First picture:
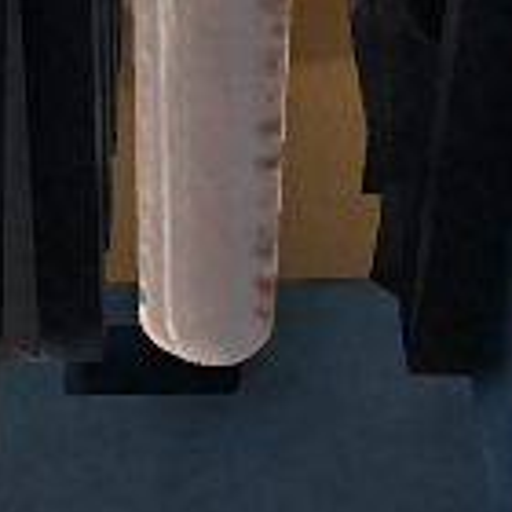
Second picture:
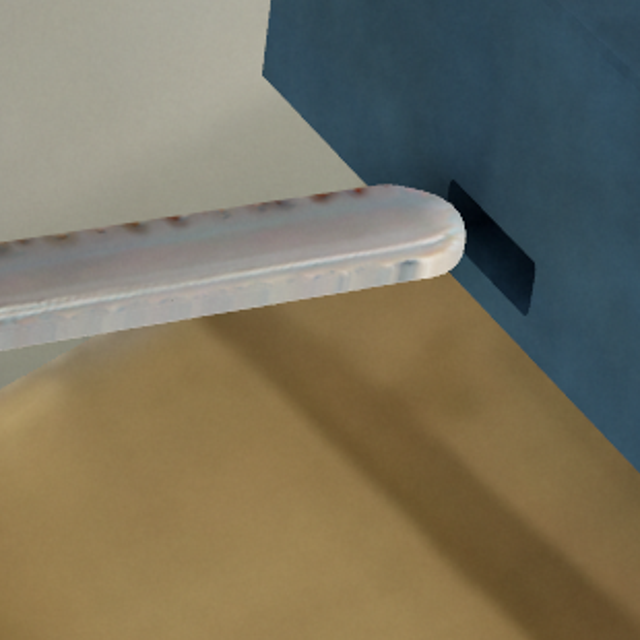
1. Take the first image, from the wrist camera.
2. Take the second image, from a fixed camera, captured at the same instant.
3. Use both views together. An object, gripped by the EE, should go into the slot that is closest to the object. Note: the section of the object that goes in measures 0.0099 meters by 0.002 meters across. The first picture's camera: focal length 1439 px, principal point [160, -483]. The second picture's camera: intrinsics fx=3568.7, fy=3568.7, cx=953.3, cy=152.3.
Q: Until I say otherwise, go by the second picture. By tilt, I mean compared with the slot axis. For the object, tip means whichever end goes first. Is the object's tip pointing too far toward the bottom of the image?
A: Yes
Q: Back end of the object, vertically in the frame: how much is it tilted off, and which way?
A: 4°, up
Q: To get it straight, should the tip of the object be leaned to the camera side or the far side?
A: Lean it 6° to the far side.
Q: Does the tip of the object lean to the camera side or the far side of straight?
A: It leans to the camera side, by 6°.
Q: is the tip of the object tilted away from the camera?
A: no
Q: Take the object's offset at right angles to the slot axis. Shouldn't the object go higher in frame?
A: No
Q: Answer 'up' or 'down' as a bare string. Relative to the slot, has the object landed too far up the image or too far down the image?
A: up
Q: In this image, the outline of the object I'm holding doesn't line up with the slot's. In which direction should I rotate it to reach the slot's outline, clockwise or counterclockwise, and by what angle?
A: Counterclockwise, 8°.
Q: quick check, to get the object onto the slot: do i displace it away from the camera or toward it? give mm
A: toward the camera, 2.9 mm
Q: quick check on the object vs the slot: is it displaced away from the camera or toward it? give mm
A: away from the camera, 2.9 mm
